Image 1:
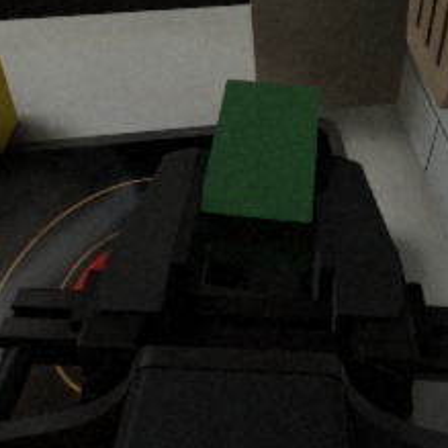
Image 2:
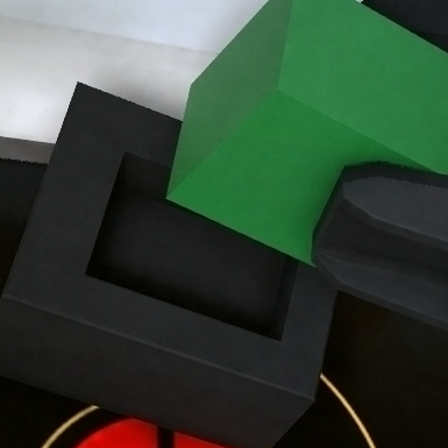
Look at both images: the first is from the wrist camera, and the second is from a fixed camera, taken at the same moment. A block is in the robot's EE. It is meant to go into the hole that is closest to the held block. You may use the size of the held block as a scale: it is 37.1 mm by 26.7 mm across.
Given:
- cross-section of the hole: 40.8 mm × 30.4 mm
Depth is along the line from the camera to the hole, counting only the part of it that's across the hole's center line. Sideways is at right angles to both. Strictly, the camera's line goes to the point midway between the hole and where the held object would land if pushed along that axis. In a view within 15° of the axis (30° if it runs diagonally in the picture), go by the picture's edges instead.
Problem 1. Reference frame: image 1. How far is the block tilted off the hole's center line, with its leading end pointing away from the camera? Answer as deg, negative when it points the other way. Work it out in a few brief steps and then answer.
Leading end at [268, 202]
30 mm back along its center line: [265, 158]
If it were straight, that would be at [266, 137]
The difference has a component of 19.2 px closer to the camera
At about 2.94 px/mm, that's 19.2 / 2.94 = 6.5 mm
Its upper end leans asin(6.5 / 30) = 13° that way, so its leading end points farther from the camera
Final answer: 13
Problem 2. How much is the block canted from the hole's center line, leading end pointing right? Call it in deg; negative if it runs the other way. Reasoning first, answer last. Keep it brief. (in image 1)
Leading end at [268, 202]
30 mm back along its center line: [265, 158]
If it were straight, that would be at [266, 137]
The difference has a component of 1.3 px left
At about 3.65 px/mm, that's 1.3 / 3.65 = 0.4 mm
Its upper end leans asin(0.4 / 30) = 1° that way, so its leading end points right
Final answer: 1
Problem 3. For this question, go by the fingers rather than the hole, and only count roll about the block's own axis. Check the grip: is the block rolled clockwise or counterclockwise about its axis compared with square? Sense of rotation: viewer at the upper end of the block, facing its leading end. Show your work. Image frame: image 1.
Across its leading end, its midline runs from [226, 198] to [311, 207]
Square in the fingers, that would run from [225, 201] to [311, 204]
So it's rolled about 4° clockwise
Final answer: Clockwise
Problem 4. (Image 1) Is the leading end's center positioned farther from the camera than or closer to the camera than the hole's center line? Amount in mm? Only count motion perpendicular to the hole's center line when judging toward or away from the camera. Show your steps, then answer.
Image 1: leading end at [268, 202], hole at [262, 229]
Image 2: leading end at [264, 181], hole at [202, 245]
Let g be the gap along the axis, d the offset away from image 1's camera, and s the offset to the right in image 1
s ≈ 2.2 mm
In image 1 it looks 7.4 mm out along the axis: 0.52 g + 0.85 d - 0.01 s = 7.4
In image 2 it looks 16.4 mm out along the axis: 0.54 g - 0.36 d + 0.76 s = 16.4
Solving: g = 23.5 mm, d = -5.6 mm
Final answer: Closer, 5.6 mm
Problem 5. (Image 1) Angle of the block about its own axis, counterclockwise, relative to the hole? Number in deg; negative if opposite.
3
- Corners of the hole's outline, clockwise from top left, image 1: [234, 174], [312, 184], [298, 298], [203, 283]
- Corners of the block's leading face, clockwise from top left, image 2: [190, 84], [351, 166], [336, 277], [165, 198]
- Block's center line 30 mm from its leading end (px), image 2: [352, 102]
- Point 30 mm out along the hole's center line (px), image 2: [246, 168]
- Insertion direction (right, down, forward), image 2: [-0.36, 0.41, 0.84]
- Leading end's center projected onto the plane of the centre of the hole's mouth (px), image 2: [228, 239]
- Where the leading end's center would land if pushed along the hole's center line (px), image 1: [270, 245]
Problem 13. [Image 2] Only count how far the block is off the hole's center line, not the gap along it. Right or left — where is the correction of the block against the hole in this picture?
Left
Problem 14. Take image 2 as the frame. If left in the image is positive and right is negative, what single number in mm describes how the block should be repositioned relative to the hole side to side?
+4.1 mm
